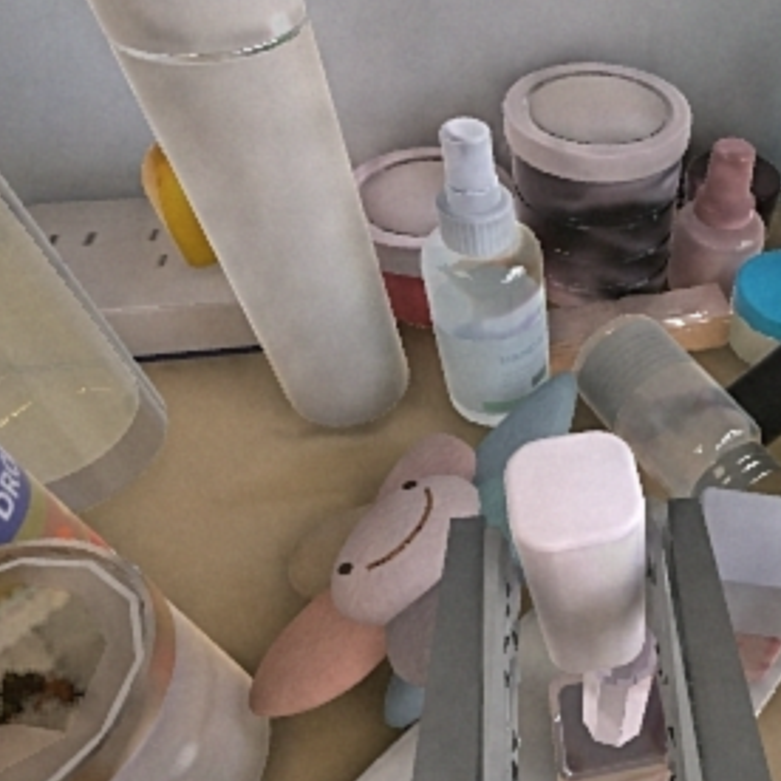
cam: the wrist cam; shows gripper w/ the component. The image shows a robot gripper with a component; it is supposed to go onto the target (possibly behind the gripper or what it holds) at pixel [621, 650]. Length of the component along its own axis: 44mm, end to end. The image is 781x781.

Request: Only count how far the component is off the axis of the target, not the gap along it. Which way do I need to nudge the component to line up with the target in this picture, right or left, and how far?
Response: Right, 5.4 mm
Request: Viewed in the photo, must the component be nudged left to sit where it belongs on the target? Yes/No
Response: No
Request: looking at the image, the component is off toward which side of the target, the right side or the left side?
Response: the left side
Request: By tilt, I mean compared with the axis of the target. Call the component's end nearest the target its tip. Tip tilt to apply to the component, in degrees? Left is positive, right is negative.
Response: +4°
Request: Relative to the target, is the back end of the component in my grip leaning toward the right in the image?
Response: No
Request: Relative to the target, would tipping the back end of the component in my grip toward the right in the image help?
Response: Yes
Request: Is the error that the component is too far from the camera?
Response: No
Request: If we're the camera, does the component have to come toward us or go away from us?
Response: away from us
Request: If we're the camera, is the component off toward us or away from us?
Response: toward us
